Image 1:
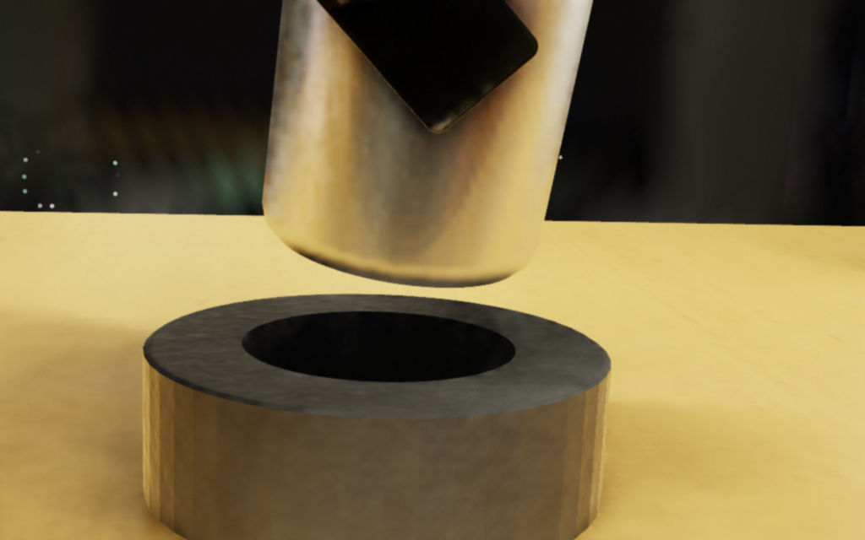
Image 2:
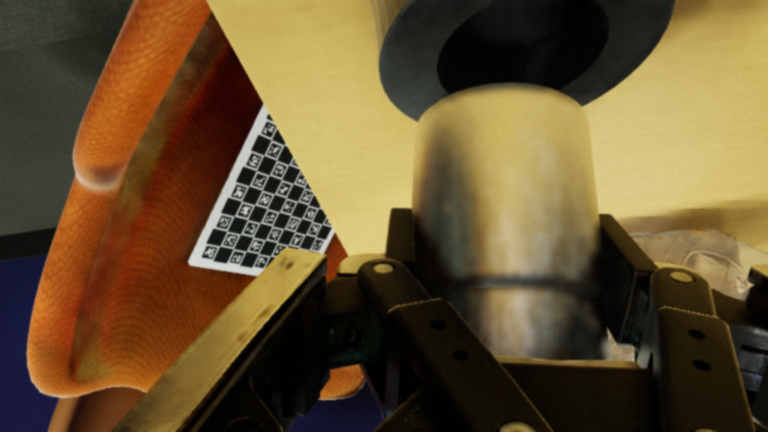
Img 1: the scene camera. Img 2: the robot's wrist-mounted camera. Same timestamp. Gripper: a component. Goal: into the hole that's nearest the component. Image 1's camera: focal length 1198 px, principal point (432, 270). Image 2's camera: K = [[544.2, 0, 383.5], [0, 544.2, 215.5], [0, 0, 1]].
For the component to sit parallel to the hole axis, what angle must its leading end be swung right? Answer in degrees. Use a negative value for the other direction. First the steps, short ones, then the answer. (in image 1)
Leading end at (397, 246)
20 mm back along its center line: (413, 145)
If it were straight, that would be at (401, 142)
The difference has a component of 12.2 px right
At about 5.31 px/mm, that's 12.2 / 5.31 = 2.3 mm
Its rear end leans asin(2.3 / 20) = 7° that way, so its leading end points left
So: 7
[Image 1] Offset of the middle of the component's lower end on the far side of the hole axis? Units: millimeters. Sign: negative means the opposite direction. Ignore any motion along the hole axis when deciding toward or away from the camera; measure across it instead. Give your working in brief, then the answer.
Image 1: leading end at (397, 246), hole at (379, 342)
Image 2: leading end at (498, 120), hole at (520, 56)
Let g be the gap along the axis, d the offset away from image 1's camera, and s the offset to the right in image 1
s ≈ 2.8 mm
In image 1 it looks 18.8 mm out along the axis: 0.97 g + 0.25 d = 18.8
In image 2 it looks -11.5 mm across the axis (right is positive): 0.92 d - 0.4 s = -11.5
Solving: g = 22.3 mm, d = -11.3 mm
So: -11.3
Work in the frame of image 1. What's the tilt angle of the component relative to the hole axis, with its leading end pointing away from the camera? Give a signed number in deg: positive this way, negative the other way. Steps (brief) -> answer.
If it were straight, the component would be seen about 80° from end-on
It's seen about 72° from end-on
Its rear end leans 80 - 72 = 8° towards the camera, so its leading end points away from the camera
So: 8
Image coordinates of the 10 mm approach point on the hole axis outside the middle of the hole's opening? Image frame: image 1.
(381, 295)
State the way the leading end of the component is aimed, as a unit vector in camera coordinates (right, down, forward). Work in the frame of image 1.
[-0.16, 0.93, 0.32]
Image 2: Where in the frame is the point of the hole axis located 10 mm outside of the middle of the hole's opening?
(527, 80)
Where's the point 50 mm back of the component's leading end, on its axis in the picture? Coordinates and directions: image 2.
(503, 275)
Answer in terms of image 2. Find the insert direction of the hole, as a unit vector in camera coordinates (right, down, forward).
[-0.11, -0.91, 0.40]
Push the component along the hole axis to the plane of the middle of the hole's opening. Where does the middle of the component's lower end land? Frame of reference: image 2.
(485, 64)
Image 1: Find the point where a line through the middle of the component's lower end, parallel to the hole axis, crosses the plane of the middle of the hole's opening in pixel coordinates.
(392, 358)
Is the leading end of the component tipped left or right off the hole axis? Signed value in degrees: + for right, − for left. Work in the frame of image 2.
10
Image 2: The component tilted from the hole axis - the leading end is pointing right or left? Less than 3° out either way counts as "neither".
Right
